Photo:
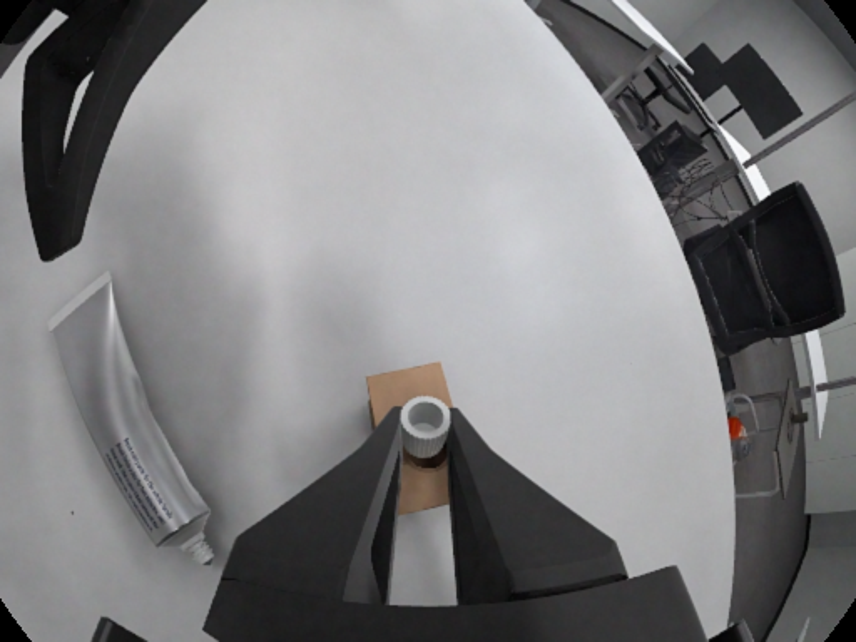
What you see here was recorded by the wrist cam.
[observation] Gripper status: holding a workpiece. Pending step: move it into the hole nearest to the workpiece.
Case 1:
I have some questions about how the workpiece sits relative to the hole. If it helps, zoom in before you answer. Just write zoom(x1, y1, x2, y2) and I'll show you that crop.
zoom(330, 370, 500, 540)
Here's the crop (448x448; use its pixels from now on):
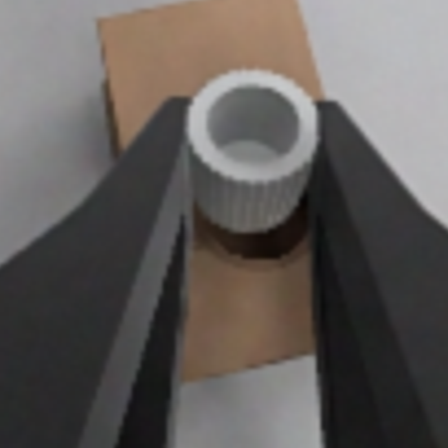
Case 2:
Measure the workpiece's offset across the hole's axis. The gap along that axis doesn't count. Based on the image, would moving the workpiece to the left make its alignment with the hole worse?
Yes
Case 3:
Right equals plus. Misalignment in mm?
-2 mm
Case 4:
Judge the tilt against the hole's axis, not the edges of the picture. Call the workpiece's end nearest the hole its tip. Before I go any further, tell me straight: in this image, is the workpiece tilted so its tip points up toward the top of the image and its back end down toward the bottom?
No
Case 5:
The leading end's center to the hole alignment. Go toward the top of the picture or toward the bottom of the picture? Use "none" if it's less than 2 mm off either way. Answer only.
none
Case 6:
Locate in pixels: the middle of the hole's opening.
(259, 203)
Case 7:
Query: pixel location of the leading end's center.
(245, 187)
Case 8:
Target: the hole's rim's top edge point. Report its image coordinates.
(259, 147)
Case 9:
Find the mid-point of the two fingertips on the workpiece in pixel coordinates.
(251, 134)
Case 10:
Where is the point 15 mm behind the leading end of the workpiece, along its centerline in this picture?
(253, 128)
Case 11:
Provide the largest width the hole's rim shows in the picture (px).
117 px
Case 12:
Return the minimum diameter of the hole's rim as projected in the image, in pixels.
112 px
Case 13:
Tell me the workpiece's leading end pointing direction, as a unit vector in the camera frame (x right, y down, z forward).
[-0.07, 0.73, 0.68]
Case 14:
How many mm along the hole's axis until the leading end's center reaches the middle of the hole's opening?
Unclear from nearly end-on: probably 0 to 13 mm. A look from the side would help.
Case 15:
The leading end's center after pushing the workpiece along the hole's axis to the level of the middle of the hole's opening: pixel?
(244, 199)
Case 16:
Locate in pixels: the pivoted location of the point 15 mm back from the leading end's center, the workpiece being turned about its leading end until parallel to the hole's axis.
(248, 165)
